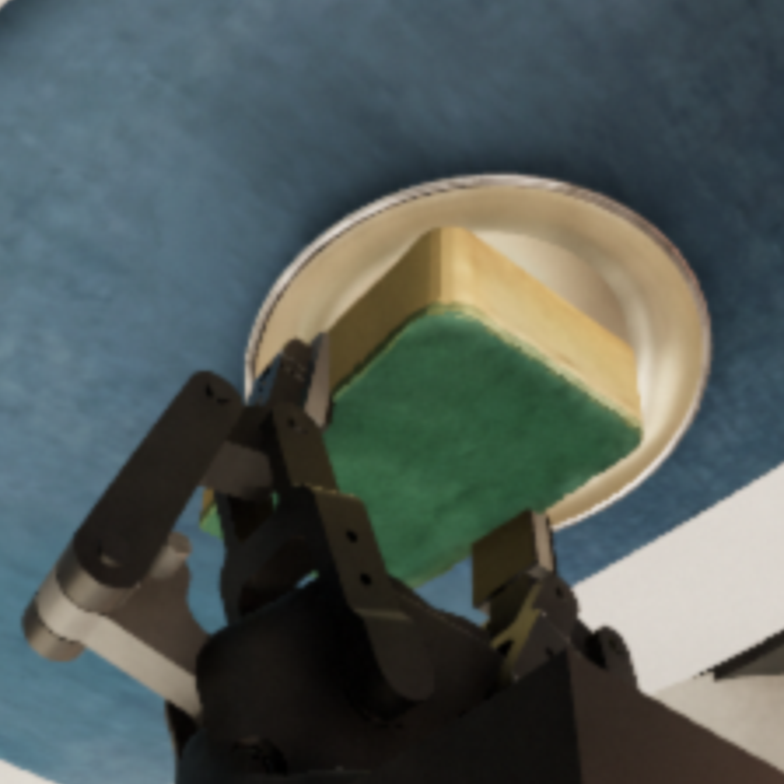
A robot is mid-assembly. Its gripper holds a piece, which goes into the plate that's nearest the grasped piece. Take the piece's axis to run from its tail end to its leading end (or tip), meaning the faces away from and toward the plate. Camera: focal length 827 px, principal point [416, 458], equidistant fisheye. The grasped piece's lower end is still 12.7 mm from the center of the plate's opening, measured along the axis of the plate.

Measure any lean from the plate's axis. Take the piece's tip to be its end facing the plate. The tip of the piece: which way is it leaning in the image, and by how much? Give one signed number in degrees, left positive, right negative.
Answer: -6°
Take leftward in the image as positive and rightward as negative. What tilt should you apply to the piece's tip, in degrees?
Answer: 6°
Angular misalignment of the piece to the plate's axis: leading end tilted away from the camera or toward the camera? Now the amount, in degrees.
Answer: 7 degrees toward
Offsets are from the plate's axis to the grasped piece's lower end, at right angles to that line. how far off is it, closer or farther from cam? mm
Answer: closer, 11.6 mm
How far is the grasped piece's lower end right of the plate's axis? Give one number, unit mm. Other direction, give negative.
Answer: -20.8
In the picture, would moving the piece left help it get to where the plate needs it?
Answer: No
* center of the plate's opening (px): [484, 395]
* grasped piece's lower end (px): [411, 404]
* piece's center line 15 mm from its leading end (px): [409, 446]
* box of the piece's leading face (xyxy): [207, 208, 646, 532]
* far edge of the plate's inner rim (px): [500, 540]
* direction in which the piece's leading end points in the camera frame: [0.02, -0.79, 0.62]
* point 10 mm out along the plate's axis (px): [489, 417]
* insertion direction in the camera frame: [-0.07, -0.69, 0.72]
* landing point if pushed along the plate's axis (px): [408, 375]
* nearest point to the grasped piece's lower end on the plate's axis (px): [490, 424]
